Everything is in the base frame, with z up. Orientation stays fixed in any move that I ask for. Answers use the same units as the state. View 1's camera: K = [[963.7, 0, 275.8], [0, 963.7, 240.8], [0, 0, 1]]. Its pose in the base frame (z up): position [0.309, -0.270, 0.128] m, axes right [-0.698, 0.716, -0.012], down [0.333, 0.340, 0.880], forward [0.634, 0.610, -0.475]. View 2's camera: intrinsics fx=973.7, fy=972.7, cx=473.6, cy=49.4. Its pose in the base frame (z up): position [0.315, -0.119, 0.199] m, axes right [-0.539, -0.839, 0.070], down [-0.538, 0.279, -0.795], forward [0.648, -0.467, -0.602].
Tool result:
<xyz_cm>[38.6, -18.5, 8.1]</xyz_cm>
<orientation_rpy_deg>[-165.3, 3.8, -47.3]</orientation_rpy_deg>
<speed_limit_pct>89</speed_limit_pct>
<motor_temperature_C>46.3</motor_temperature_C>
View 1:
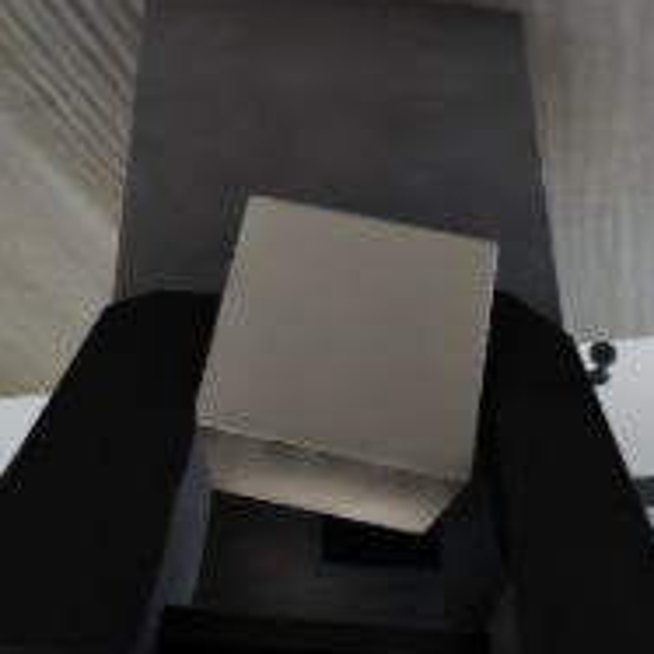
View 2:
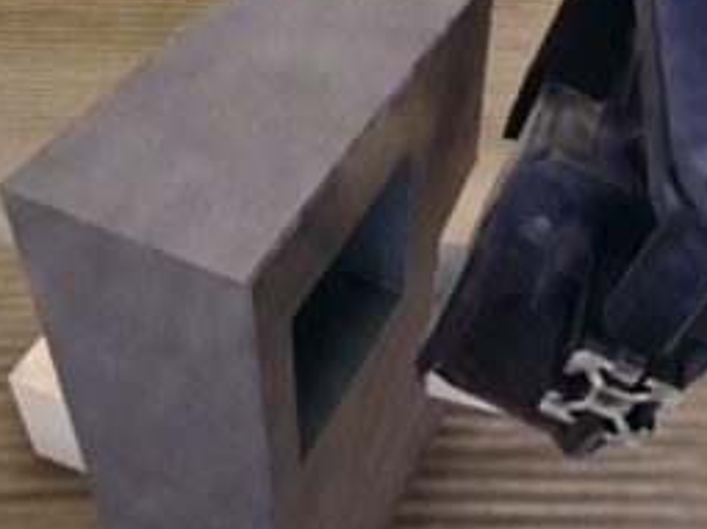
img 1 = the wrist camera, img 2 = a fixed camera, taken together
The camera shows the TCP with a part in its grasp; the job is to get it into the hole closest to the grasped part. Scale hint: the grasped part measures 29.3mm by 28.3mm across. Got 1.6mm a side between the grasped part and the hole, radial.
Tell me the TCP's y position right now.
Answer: -18.5
